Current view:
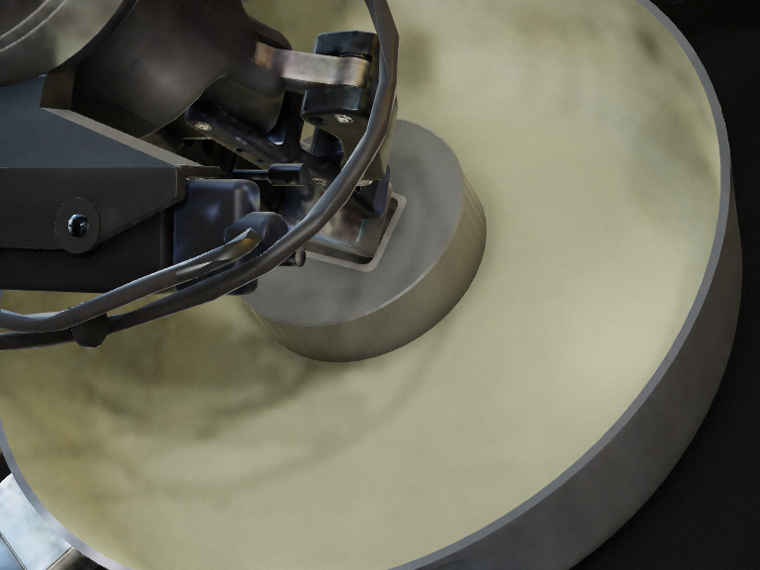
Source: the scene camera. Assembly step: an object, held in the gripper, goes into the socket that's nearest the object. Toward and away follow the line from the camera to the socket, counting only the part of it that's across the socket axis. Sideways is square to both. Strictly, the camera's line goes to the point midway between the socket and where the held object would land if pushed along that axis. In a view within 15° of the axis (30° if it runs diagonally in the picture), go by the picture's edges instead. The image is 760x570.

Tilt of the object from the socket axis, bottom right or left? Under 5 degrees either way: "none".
Right
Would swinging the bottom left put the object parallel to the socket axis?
Yes
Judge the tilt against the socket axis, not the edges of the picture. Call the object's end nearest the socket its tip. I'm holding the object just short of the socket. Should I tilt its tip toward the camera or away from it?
Toward the camera.
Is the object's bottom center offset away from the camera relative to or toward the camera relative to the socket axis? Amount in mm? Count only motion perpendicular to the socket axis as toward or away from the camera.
2 mm toward
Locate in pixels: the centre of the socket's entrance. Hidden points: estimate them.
(342, 217)
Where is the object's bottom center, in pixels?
(341, 204)
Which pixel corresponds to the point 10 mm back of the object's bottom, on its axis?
(329, 196)
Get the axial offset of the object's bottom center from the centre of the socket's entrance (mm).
8
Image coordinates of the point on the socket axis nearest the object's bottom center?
(334, 204)
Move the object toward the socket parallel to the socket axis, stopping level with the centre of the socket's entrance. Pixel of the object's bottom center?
(349, 216)
